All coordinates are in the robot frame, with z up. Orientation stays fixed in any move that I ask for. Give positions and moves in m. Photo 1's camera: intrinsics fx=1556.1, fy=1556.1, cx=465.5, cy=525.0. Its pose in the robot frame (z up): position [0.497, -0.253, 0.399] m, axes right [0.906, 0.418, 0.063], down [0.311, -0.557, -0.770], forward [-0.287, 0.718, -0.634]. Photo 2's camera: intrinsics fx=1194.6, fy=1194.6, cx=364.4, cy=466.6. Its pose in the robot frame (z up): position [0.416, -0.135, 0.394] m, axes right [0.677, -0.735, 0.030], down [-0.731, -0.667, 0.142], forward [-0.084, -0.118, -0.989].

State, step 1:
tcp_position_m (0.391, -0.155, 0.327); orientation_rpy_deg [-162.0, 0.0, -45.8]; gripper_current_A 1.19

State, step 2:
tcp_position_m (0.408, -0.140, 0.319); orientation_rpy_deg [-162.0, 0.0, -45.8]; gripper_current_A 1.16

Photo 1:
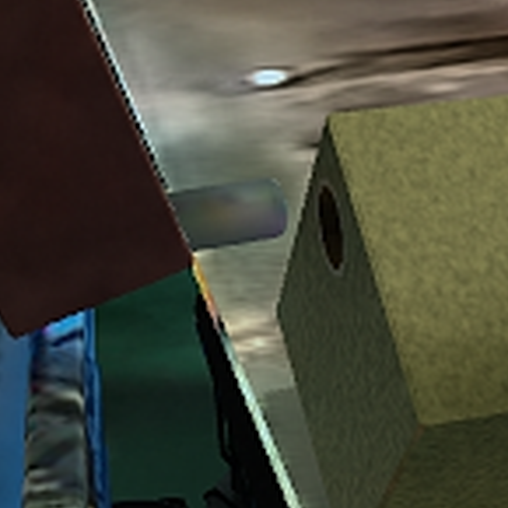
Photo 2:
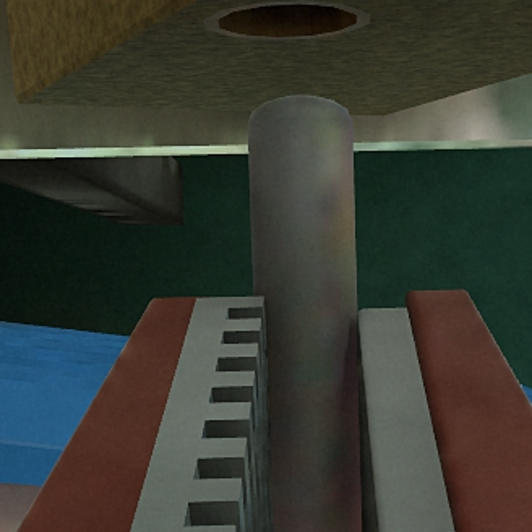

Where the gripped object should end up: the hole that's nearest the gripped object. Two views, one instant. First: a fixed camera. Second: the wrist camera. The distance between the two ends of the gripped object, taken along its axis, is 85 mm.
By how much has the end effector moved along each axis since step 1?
(0.017, 0.015, -0.008)
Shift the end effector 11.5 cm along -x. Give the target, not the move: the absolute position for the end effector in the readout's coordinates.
(0.293, -0.140, 0.319)
